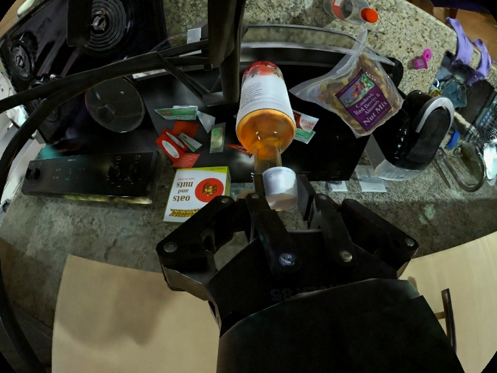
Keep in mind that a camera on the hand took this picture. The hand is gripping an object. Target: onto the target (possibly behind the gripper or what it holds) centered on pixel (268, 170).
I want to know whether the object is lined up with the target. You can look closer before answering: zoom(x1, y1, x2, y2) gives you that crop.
zoom(230, 130, 330, 230)
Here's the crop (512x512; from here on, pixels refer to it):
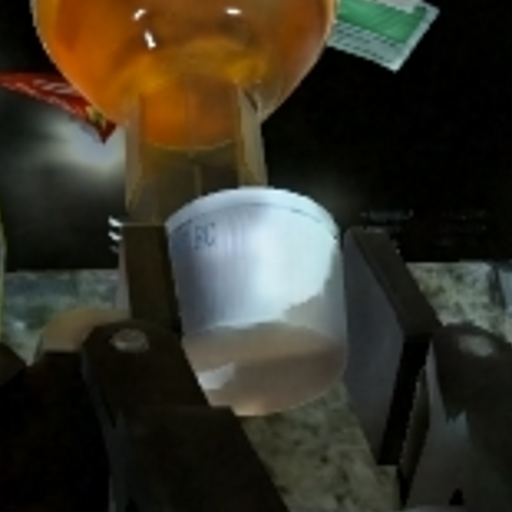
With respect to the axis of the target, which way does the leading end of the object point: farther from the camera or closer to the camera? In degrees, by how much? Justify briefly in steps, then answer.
Leading end at (247, 246)
20 mm back along its center line: (253, 349)
If it were straight, that would be at (258, 347)
The difference has a component of 1.8 px farther from the camera
At about 3.49 px/mm, that's 1.8 / 3.49 = 0.5 mm
Its tail end leans asin(0.5 / 20) = 1° that way, so its leading end points closer to the camera
So: Closer, 1°
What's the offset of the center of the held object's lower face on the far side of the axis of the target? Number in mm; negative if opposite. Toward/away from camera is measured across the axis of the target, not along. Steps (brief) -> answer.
Leading end at (247, 246), target at (197, 205)
Gap along the axis ≈ 13.7 mm
Pushed straight on, it lands at (240, 185)
Its miss has a component of 15.6 px closer to the camera
Scale that way ≈ 3.75 px/mm
Offset = 15.6 / 3.75 = 4.2 mm
So: -4.2
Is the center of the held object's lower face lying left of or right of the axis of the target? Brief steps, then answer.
Leading end at (247, 246), target at (197, 205)
Gap along the axis ≈ 13.7 mm
Pushed straight on, it lands at (240, 185)
Its miss has a component of 45.0 px right
Scale that way ≈ 5.65 px/mm
Offset = 45.0 / 5.65 = 8.0 mm
So: Right
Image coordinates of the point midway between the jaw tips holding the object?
(244, 283)
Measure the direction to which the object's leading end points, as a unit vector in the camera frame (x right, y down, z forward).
[0.04, -0.82, 0.57]
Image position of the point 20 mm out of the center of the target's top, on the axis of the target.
(204, 296)
